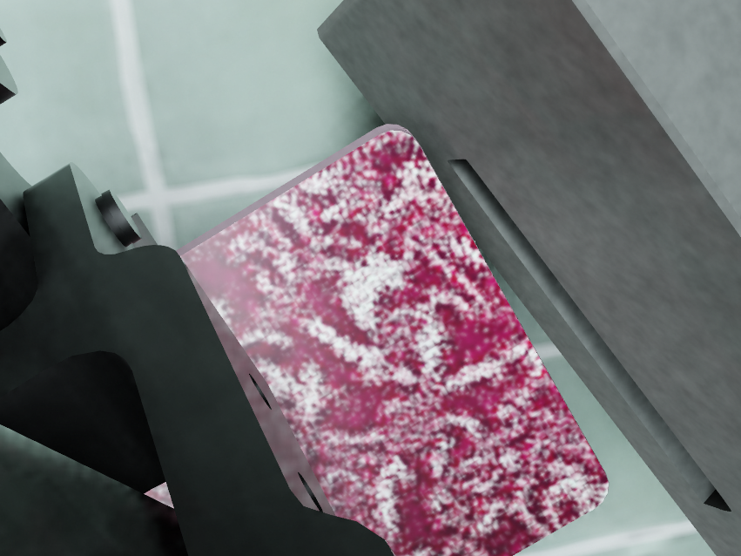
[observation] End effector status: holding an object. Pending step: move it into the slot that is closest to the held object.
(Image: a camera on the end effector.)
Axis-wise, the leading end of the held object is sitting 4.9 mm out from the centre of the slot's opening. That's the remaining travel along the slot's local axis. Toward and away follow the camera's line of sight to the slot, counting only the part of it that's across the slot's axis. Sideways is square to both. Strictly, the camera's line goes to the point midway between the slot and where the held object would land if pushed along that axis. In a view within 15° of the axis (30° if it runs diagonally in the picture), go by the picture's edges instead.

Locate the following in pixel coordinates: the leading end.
(513, 308)

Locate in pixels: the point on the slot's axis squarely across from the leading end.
(567, 364)

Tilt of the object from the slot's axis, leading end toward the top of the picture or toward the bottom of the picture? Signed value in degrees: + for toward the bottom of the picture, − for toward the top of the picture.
13

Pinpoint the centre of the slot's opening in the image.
(590, 340)

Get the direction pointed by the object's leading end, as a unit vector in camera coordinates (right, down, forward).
[0.85, -0.52, 0.00]

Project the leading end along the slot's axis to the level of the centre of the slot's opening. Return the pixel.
(538, 284)

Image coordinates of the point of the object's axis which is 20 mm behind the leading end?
(382, 388)

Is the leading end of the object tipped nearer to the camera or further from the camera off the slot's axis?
nearer

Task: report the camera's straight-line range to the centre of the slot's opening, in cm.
12.6 cm

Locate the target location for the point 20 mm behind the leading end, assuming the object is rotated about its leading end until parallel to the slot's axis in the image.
(408, 411)

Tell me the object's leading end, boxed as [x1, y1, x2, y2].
[406, 121, 617, 486]

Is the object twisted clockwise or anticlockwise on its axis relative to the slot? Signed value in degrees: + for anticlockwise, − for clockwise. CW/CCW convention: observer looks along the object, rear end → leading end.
-2
